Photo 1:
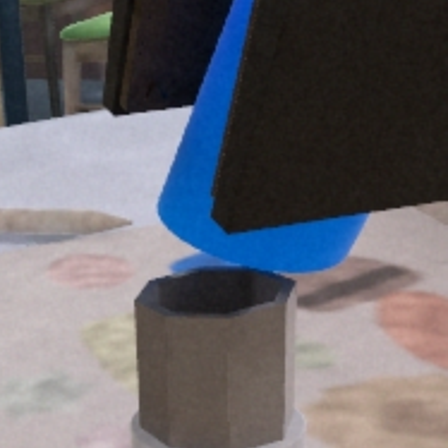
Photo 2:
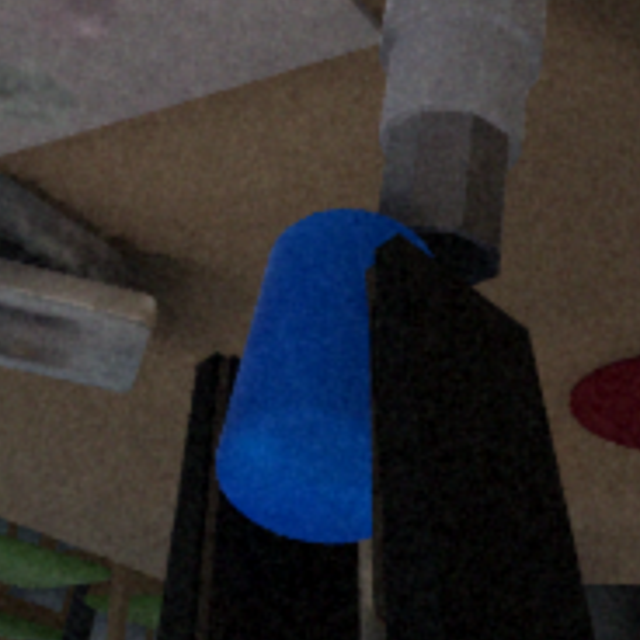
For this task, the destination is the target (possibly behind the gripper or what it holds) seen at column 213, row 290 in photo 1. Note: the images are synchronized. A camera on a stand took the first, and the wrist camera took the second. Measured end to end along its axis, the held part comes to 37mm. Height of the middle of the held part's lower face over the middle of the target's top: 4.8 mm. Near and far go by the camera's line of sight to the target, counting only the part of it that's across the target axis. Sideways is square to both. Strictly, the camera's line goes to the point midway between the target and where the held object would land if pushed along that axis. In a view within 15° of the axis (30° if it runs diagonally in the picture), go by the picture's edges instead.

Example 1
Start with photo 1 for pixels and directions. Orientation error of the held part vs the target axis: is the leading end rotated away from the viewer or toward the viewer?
away
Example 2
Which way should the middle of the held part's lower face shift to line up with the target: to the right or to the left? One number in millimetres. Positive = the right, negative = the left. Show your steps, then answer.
Leading end at (249, 227), target at (213, 290)
Gap along the axis ≈ 4.8 mm
Pushed straight on, it lands at (249, 260)
Its miss has a component of 35.9 px to the right
Scale that way ≈ 8.56 px/mm
Offset = 35.9 / 8.56 = 4.2 mm
So: -4.2
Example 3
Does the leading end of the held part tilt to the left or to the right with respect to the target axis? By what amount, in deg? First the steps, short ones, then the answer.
Leading end at (249, 227)
10 mm back along its center line: (280, 157)
If it were straight, that would be at (249, 153)
The difference has a component of 30.9 px to the right
At about 9.0 px/mm, that's 30.9 / 9.0 = 3.4 mm
Its back end leans asin(3.4 / 10) = 20° that way, so its leading end points to the left
So: left, 20°
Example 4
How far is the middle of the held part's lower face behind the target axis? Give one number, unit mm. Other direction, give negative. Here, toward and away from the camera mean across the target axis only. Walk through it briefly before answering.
Photo 1: leading end at (249, 227), target at (213, 290)
Photo 2: leading end at (353, 276), target at (437, 258)
Let g be the gap along the axis, d the offset away from photo 1's camera, and s the offset to the right in photo 1
s ≈ 4.2 mm
In photo 1 it looks 8.3 mm out along the axis: 0.93 g + 0.37 d - 0.01 s = 8.3
In photo 2 it looks -11.3 mm across the axis (right is positive): -0.96 d - 0.29 s = -11.3
Solving: g = 4.8 mm, d = 10.5 mm
So: 10.5
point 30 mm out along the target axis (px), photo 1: (210, 54)
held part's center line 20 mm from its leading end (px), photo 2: (335, 378)
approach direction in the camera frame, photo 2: [0.13, -0.89, 0.44]
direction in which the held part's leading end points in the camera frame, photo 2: [0.10, -0.67, 0.74]
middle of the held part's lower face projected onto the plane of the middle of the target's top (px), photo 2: (357, 246)
